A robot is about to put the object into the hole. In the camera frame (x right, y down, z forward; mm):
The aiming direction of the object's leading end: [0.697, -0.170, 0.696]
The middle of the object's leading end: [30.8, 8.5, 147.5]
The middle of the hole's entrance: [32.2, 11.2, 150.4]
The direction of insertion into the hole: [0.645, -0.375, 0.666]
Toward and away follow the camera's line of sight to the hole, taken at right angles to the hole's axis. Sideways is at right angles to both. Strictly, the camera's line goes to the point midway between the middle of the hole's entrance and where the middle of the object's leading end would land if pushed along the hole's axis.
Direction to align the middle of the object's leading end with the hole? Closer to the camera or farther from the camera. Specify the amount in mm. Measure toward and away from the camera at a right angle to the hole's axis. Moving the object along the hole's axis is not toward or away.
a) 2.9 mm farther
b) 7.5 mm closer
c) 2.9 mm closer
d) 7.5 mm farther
a

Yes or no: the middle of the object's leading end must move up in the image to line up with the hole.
No

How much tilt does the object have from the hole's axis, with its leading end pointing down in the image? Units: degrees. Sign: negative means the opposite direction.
10
